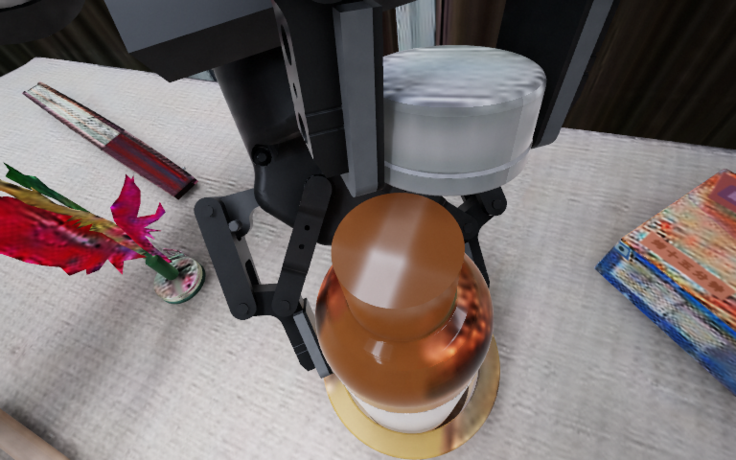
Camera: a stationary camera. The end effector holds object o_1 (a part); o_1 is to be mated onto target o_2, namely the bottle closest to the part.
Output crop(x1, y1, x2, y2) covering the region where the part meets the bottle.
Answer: crop(260, 40, 630, 410)
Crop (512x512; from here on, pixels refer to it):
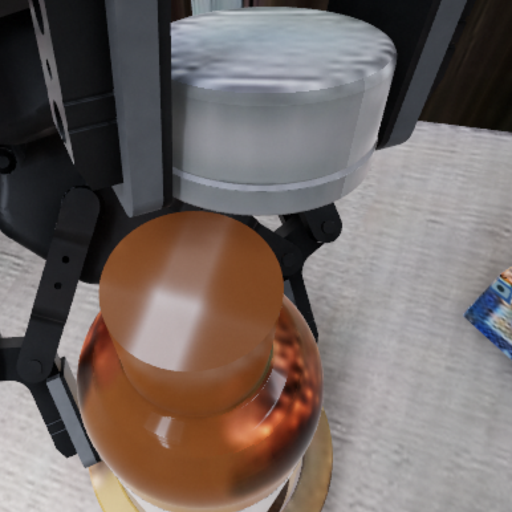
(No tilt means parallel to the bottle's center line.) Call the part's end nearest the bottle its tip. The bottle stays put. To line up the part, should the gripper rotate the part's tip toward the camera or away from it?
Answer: Rotate the tip 15.2° away from the camera.
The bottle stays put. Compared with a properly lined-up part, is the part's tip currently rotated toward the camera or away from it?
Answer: The tip is rotated 15.2° toward the camera.
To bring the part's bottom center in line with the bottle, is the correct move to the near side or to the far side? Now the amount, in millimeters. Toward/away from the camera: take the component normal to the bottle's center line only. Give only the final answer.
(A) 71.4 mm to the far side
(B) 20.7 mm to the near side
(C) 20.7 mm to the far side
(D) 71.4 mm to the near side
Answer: B
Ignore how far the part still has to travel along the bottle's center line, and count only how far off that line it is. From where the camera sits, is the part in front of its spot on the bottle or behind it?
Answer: behind
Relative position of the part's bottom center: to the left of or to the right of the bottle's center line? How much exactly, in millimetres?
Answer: 11.9 mm right
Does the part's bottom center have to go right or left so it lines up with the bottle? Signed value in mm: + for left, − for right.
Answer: 11.9
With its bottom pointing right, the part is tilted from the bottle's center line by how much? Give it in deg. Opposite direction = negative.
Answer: -3.0
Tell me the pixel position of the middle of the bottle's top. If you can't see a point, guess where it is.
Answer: [188, 283]
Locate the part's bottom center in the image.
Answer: [250, 150]
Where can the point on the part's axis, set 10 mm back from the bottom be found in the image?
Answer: [255, 96]
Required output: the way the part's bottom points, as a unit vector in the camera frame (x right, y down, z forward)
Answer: [0.06, 0.74, 0.67]
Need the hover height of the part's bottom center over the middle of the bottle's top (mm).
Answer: 12.4
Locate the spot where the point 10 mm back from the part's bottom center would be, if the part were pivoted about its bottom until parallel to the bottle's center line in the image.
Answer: [253, 105]
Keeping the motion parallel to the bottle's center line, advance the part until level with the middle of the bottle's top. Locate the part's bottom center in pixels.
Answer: [248, 194]
